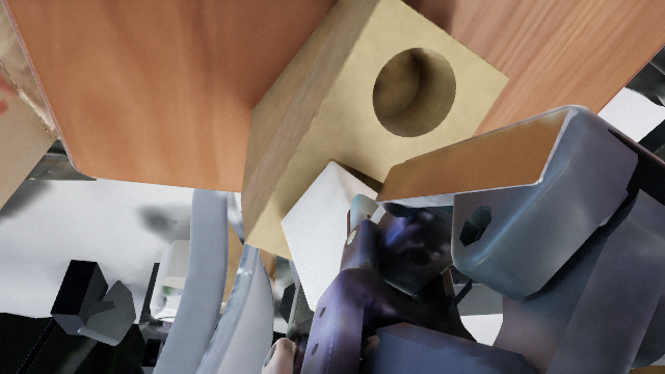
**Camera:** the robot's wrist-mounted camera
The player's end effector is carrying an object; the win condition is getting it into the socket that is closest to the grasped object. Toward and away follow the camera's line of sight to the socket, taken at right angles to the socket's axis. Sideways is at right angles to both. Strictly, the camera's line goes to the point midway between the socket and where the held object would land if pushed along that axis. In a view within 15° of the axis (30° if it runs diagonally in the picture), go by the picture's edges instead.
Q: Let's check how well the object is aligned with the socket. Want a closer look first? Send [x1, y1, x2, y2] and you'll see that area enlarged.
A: [240, 50, 480, 290]
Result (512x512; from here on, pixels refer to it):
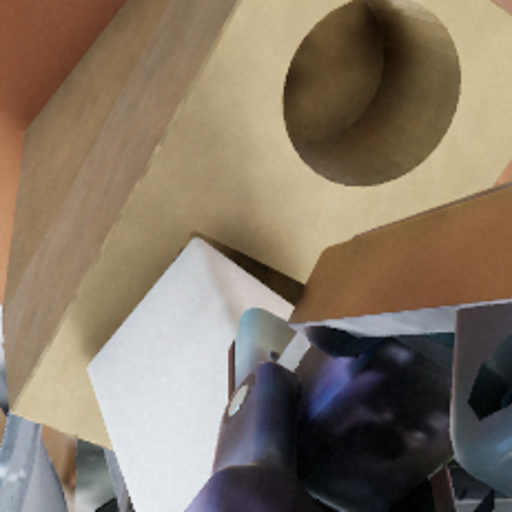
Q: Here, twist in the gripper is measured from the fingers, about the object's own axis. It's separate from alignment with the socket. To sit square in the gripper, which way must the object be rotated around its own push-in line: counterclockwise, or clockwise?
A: It must be rotated counterclockwise, by 8 degrees.
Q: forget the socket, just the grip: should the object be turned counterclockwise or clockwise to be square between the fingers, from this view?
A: counterclockwise
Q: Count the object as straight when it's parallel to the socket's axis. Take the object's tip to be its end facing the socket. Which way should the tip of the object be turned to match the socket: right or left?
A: Left
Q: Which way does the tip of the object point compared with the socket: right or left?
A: Right
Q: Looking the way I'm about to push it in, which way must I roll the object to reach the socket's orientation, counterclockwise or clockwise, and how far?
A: Counterclockwise, 9°.
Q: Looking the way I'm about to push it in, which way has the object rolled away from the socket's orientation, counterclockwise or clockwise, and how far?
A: Clockwise, 9°.
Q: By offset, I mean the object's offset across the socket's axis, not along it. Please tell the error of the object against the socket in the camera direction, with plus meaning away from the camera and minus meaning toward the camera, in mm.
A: -2.7 mm
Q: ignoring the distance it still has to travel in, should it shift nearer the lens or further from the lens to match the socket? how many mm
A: further from the lens, 2.7 mm
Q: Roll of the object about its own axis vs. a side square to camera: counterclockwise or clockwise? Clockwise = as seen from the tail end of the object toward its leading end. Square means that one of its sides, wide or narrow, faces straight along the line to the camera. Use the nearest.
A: counterclockwise
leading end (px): (206,347)
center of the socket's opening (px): (223,341)
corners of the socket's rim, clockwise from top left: (192,228), (339,301), (250,440), (103,382)
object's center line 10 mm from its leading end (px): (215,371)
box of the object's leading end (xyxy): [82, 233, 325, 448]
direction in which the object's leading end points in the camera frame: [-0.18, -0.42, 0.89]
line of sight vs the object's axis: 30°
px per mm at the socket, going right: 4.8
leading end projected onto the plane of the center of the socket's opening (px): (202,340)
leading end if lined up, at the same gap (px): (227,348)
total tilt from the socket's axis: 3°
